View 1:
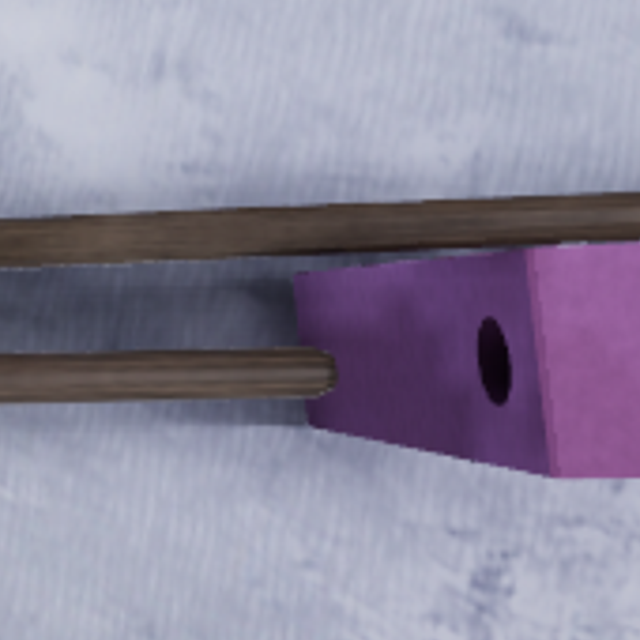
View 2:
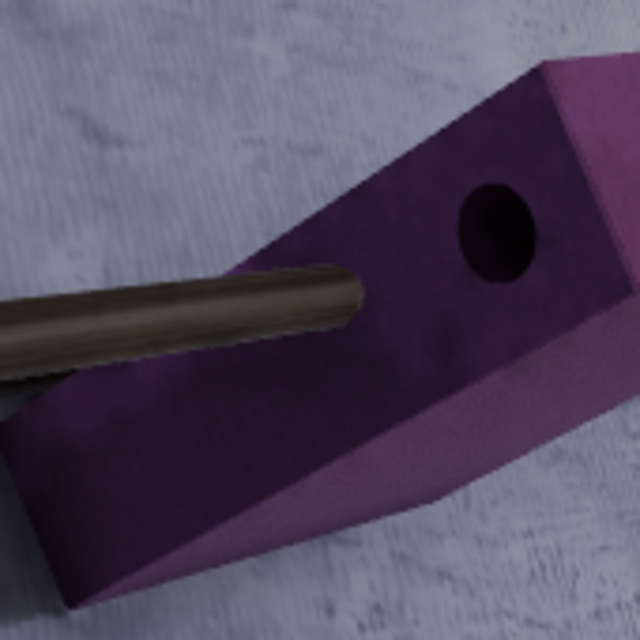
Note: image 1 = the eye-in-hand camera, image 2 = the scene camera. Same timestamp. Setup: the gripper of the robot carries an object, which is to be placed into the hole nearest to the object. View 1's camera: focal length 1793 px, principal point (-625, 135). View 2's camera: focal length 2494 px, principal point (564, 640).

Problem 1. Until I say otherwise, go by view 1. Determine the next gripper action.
Swing the object's tail end 4° away from the viewer, pivoting on its leading end. Move the object 6.4 mm toward the viewer. Then guide it straight in.
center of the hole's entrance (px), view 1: (493, 361)
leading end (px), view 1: (330, 371)
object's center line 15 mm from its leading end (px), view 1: (154, 375)
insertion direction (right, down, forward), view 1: [0.97, -0.07, -0.23]
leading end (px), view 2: (346, 293)
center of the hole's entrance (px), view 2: (496, 233)
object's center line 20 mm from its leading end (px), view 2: (159, 319)
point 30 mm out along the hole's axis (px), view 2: (213, 283)
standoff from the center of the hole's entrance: 11.1 mm
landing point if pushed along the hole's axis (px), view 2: (442, 275)
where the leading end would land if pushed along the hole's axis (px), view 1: (467, 366)
